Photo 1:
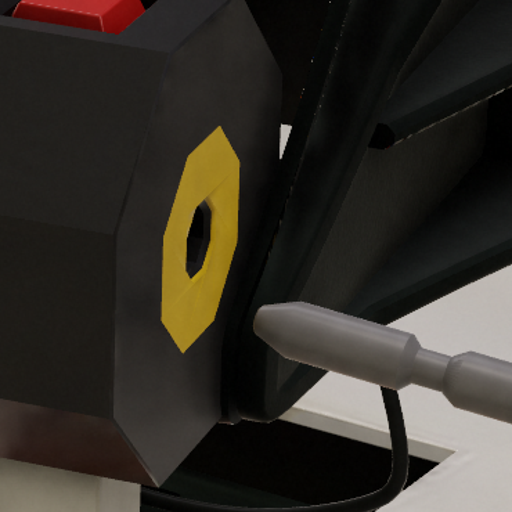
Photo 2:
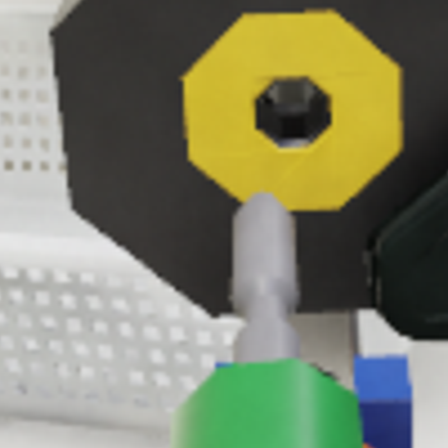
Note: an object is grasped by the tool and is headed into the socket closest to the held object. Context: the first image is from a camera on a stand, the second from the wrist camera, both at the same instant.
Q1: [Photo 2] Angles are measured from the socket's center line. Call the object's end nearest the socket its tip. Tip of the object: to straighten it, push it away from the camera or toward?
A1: Away
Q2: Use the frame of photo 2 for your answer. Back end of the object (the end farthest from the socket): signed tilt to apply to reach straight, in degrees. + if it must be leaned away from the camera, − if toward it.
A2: -6.8°
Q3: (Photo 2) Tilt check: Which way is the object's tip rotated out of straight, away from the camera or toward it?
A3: The tip is rotated 6.8° toward the camera.
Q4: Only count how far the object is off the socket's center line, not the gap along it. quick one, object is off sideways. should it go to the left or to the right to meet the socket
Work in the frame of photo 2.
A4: to the right
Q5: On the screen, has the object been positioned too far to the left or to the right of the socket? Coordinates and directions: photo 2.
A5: It has been positioned too far to the left.
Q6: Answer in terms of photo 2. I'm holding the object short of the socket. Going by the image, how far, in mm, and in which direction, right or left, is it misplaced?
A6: 3.5 mm, left
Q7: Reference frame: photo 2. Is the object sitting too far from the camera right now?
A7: Yes
